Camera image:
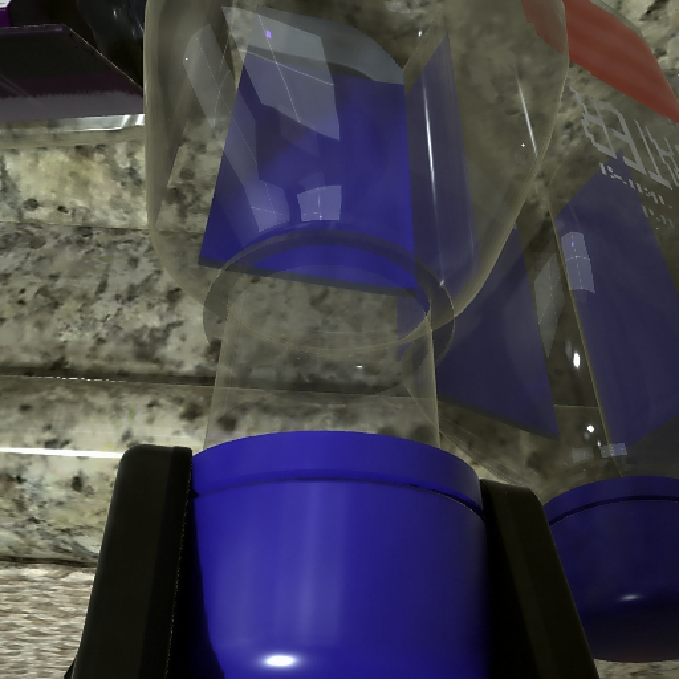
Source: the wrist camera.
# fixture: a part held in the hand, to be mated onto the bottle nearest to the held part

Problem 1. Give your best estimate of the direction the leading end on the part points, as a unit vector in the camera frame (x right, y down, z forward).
[0.01, -0.86, 0.51]

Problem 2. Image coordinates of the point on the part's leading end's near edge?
[332, 430]

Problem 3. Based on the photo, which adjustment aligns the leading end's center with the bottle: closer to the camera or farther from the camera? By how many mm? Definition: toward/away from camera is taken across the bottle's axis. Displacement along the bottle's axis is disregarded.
2.2 mm farther

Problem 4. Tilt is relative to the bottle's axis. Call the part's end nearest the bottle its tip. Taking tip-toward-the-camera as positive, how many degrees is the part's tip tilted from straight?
10.1 degrees

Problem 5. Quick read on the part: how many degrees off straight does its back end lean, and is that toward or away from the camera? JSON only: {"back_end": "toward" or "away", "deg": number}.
{"back_end": "away", "deg": 10.1}

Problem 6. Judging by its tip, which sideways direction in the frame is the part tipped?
Left

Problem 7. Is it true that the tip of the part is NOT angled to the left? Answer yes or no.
no

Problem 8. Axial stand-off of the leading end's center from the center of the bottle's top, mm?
4.8 mm

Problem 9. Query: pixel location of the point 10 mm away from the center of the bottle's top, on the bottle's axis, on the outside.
[317, 547]

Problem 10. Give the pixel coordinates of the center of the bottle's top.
[322, 460]

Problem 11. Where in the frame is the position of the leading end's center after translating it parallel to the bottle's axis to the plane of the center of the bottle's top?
[329, 450]

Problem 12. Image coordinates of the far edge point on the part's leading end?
[324, 532]

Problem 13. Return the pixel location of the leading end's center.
[328, 490]
